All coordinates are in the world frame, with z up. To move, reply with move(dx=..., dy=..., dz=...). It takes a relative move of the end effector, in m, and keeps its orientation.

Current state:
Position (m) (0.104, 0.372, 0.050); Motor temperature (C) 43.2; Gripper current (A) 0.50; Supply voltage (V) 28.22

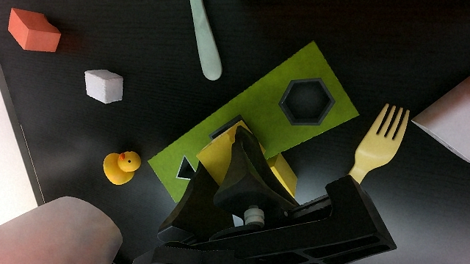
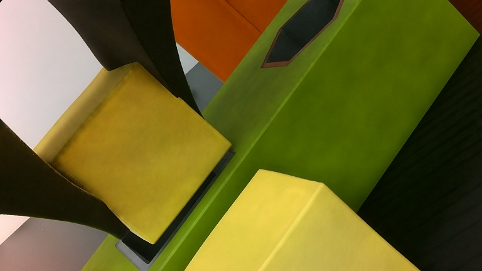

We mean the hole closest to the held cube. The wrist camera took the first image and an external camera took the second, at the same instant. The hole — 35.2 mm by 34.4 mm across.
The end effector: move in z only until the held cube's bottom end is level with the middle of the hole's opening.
move(dx=0.000, dy=0.000, dz=-0.003)
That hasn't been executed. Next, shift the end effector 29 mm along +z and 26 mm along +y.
move(dx=0.000, dy=0.026, dz=0.029)
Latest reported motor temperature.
43.2 C
